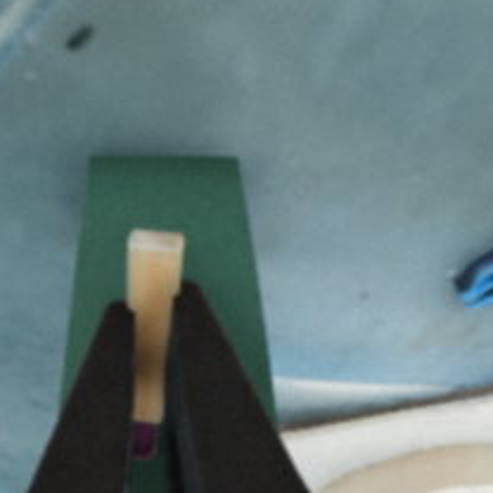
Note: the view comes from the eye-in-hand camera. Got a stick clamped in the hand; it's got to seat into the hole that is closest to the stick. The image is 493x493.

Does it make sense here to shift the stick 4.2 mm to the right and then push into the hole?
No. That move goes the wrong way. Roll the stick 6° anticlockwise, as seen from its back end. Move the stick 4.2 mm to the left. Then guide it straight in.
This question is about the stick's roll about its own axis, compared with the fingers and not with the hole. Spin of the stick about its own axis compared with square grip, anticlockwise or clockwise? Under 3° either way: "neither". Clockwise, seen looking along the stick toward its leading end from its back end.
clockwise
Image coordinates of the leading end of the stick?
(145, 415)
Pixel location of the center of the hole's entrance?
(121, 433)
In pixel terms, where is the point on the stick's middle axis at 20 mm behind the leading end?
(149, 356)
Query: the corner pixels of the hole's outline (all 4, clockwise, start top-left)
(91, 411), (153, 412), (153, 456), (87, 454)
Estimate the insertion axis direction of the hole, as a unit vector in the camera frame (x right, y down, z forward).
[0.03, 0.70, 0.72]
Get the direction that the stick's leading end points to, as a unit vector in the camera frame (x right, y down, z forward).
[0.00, 0.67, 0.74]
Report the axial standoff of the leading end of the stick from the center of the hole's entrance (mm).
8.6 mm
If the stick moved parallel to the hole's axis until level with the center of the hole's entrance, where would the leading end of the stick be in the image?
(144, 435)
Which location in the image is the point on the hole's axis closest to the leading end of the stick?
(119, 413)
